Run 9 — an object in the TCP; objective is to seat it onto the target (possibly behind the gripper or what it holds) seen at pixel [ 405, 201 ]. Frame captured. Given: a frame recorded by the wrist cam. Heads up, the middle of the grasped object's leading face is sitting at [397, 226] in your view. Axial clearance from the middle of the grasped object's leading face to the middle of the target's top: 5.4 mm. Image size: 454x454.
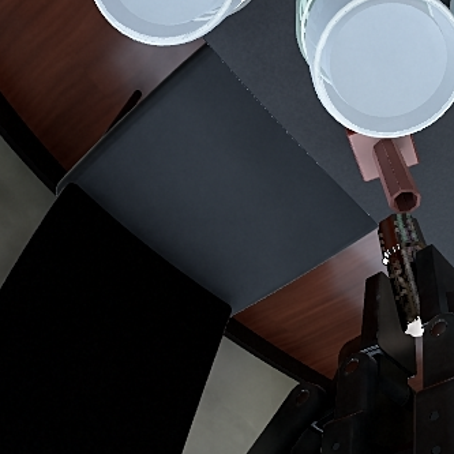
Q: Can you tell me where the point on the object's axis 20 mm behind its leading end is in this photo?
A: [408, 264]
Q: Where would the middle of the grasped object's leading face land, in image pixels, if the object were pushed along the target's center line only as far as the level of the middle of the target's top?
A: [394, 218]
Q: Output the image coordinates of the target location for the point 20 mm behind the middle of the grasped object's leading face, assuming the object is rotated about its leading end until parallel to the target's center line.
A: [408, 259]
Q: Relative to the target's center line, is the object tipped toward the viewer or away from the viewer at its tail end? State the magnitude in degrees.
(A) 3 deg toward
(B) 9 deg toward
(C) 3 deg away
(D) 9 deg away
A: D
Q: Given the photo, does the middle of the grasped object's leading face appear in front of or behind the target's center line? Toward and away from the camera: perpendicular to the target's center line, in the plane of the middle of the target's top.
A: behind
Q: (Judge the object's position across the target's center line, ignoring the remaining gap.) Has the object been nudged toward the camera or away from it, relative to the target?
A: Away from it
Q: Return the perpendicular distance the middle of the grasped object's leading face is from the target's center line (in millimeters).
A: 9.3
